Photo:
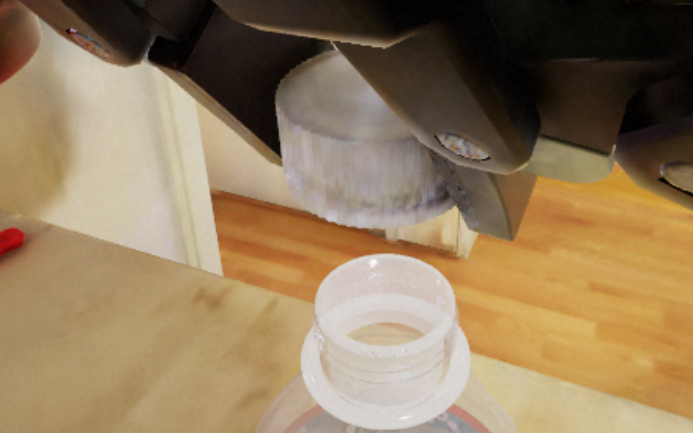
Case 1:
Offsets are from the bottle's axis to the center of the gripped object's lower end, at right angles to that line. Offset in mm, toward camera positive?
-1 mm
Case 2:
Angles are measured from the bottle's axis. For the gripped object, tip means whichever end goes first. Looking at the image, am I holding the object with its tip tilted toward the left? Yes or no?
No
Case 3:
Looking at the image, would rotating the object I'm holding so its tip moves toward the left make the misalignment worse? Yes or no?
No
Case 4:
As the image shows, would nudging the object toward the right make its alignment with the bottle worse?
No
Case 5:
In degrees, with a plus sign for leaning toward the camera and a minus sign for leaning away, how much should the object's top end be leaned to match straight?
-5.1°
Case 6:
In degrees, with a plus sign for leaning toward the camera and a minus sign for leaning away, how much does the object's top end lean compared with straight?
+5.1°
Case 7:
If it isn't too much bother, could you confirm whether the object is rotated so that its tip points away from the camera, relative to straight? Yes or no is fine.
Yes
